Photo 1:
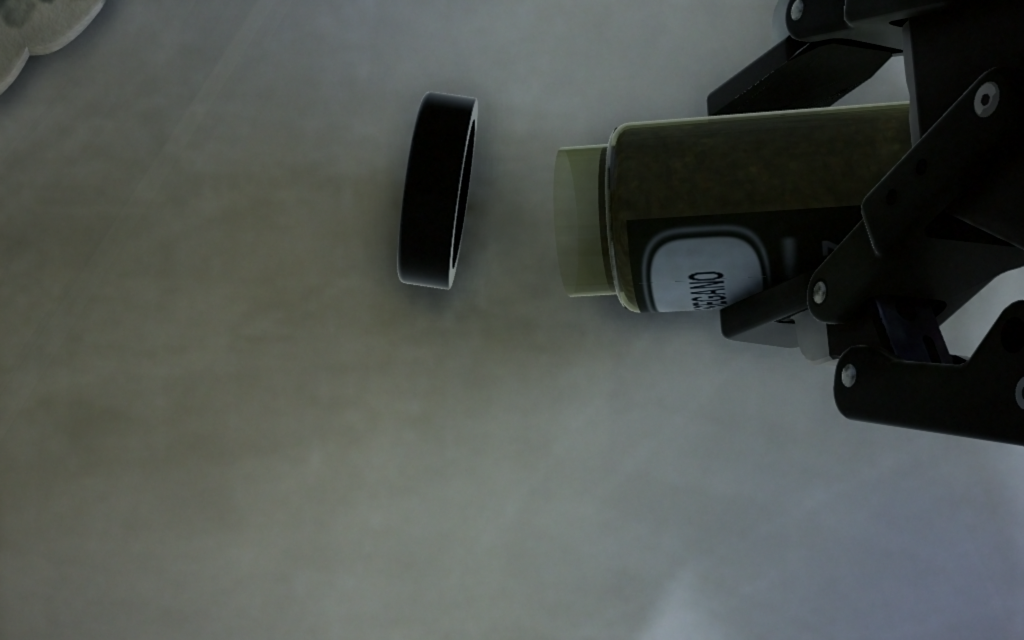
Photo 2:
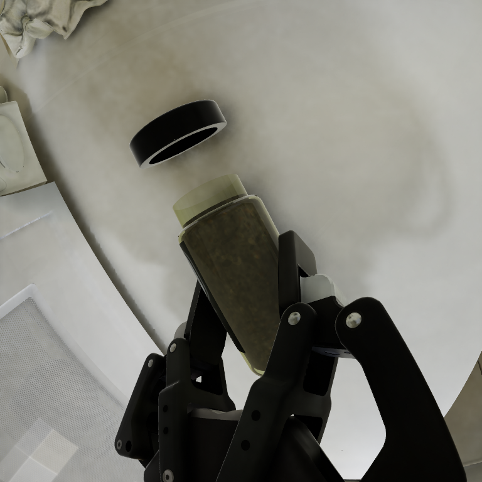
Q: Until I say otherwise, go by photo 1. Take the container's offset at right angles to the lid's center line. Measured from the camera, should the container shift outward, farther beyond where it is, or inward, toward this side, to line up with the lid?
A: Inward

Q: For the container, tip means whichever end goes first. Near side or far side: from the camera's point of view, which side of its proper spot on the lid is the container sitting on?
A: Far side

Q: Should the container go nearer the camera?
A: Yes

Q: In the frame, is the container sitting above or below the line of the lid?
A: Below

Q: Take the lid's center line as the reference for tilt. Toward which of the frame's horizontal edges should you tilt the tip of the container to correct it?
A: Toward the top edge

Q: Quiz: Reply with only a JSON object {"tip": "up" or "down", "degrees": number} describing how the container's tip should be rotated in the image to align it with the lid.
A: {"tip": "up", "degrees": 12}

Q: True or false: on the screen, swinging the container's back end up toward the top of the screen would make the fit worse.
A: True

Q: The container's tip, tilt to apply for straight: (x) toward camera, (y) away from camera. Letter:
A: x
